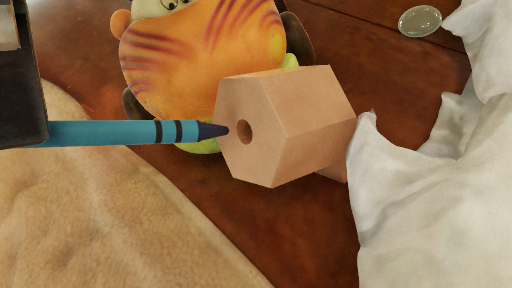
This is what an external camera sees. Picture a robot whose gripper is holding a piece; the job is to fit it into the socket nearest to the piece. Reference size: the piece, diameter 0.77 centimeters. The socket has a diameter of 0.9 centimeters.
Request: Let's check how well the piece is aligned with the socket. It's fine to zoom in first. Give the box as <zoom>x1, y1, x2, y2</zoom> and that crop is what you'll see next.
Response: <zoom>120, 50, 270, 200</zoom>
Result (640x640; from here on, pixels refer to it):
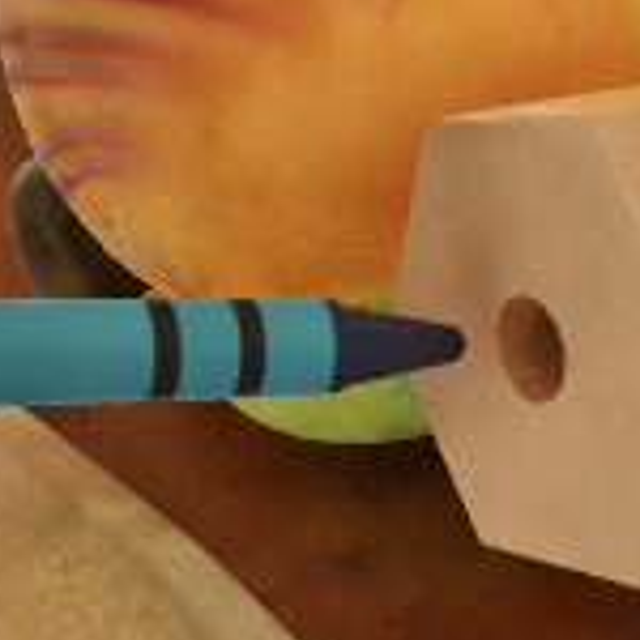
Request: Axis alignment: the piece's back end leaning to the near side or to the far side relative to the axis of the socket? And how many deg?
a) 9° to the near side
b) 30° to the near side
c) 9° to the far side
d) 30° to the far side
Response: c
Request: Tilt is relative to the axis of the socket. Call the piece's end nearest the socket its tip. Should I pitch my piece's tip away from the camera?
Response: Yes.
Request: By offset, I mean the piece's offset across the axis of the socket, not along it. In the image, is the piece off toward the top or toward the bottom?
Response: Top
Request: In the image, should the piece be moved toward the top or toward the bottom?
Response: Bottom
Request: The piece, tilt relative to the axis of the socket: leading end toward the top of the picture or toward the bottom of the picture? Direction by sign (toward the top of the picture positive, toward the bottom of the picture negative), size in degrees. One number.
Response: -12
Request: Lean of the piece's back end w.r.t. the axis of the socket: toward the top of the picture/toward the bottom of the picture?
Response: up
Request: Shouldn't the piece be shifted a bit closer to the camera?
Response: Yes
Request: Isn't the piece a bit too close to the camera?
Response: No
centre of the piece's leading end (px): (462,343)
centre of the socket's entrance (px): (530,350)
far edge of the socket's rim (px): (499,357)
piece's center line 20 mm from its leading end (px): (225,348)
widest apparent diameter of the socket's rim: 112 px
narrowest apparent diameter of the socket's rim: 64 px
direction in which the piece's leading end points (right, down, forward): [0.88, -0.03, 0.47]
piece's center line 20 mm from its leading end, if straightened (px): (249,399)
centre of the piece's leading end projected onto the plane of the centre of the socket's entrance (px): (483,338)
